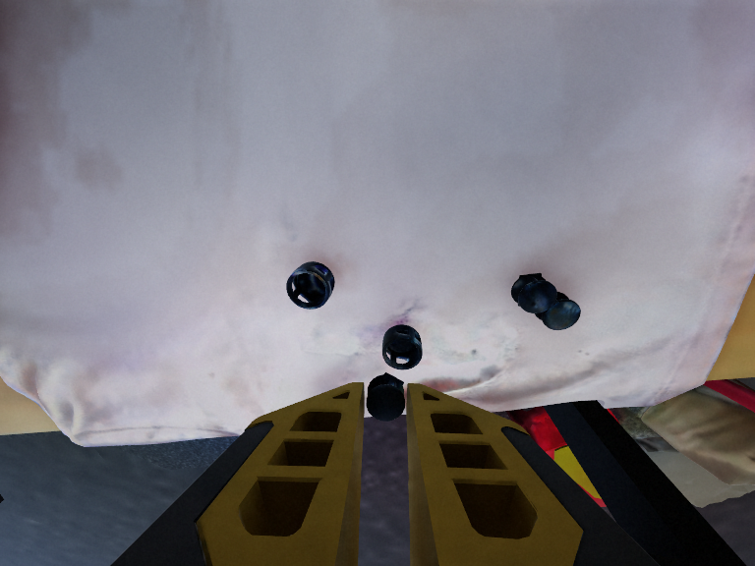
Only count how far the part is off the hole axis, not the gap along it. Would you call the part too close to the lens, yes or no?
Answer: No
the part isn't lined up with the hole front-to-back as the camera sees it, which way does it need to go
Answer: forward, toward the camera
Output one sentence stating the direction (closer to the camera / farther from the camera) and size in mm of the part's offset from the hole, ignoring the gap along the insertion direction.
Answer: The part is 4.9 mm farther from the camera.
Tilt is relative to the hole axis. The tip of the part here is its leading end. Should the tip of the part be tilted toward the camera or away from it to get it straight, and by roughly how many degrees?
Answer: Toward the camera, 13°
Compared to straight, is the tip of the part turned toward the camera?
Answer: No
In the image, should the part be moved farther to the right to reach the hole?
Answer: Yes
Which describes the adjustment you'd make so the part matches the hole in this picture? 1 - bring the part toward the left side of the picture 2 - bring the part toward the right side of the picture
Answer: 2
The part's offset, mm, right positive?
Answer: -6.2 mm
